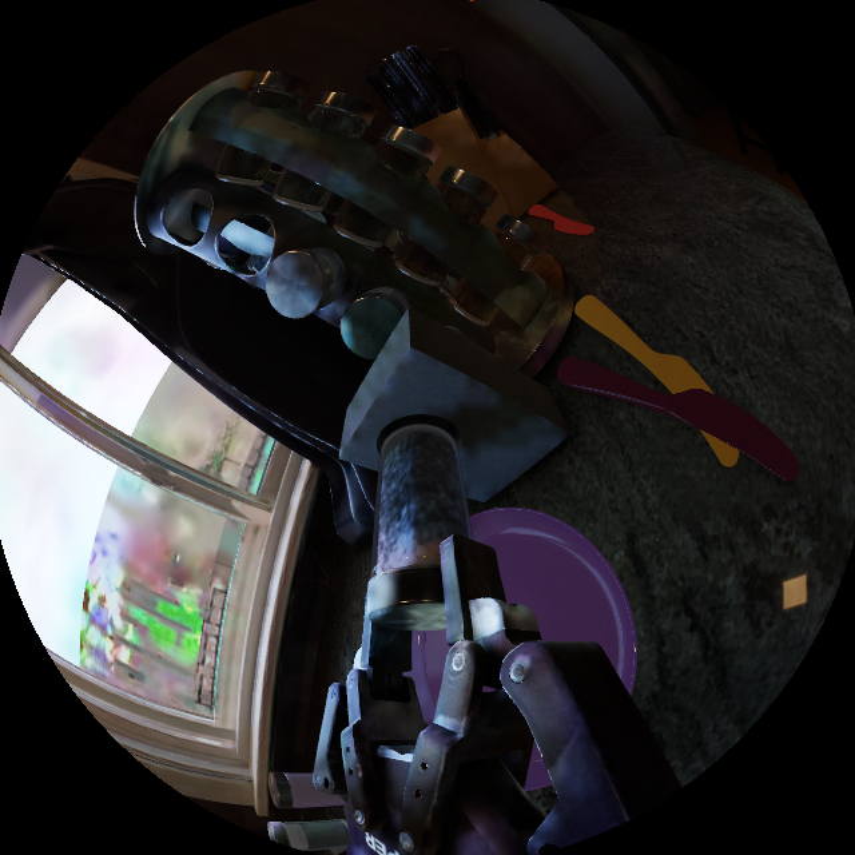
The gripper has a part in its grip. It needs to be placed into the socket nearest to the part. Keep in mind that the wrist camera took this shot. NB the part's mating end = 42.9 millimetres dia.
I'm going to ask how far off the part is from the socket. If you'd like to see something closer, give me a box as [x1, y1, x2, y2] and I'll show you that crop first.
[270, 320, 580, 630]
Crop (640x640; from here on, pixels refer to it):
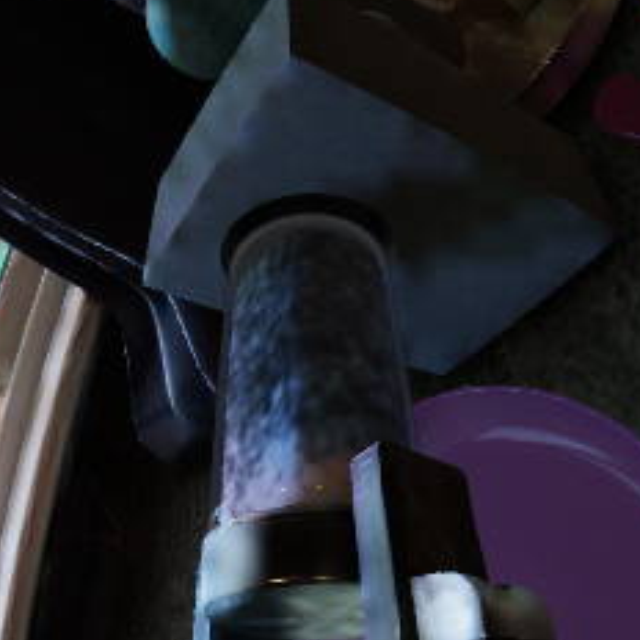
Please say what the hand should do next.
Tilt the part's tail end 6° to the far side, pivoting on its leading end. Then push it straight in.
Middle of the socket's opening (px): (309, 258)
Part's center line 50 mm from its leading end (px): (315, 430)
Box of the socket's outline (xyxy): [220, 193, 396, 311]
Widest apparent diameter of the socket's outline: 176 px
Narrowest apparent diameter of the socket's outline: 117 px
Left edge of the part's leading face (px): (231, 273)
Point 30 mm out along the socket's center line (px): (315, 350)
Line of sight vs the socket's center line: 49°
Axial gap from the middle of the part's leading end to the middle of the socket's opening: 4.3 mm
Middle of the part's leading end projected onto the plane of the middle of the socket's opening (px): (307, 258)
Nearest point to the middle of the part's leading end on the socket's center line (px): (309, 270)
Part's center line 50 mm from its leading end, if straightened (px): (319, 441)
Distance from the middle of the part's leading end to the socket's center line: 0.4 mm
